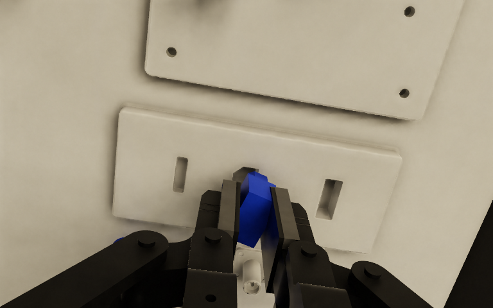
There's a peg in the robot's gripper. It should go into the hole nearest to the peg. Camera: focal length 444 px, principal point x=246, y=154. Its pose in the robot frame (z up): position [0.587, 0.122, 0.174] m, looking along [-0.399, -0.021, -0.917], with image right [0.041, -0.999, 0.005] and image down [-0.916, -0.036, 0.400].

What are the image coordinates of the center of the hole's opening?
x=242, y=186
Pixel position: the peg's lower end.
x=249, y=189
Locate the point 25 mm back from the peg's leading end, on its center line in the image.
x=251, y=220
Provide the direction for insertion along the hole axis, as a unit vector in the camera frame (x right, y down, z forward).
[-0.01, -0.40, 0.92]
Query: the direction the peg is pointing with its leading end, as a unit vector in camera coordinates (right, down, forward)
[-0.02, -0.39, 0.92]
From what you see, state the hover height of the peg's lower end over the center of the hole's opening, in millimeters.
1 mm
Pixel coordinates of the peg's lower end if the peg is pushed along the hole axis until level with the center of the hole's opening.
x=249, y=187
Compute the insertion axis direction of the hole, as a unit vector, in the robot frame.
[0.00, 0.00, -1.00]
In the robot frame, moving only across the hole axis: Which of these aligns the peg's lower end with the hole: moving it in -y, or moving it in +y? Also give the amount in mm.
+y, 3 mm
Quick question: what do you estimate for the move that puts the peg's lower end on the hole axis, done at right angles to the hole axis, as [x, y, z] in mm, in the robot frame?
[0.3, 3.0, 0.0]
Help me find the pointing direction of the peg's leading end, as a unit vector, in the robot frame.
[-0.01, 0.01, -1.00]
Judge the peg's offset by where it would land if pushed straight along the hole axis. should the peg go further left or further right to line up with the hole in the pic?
further left
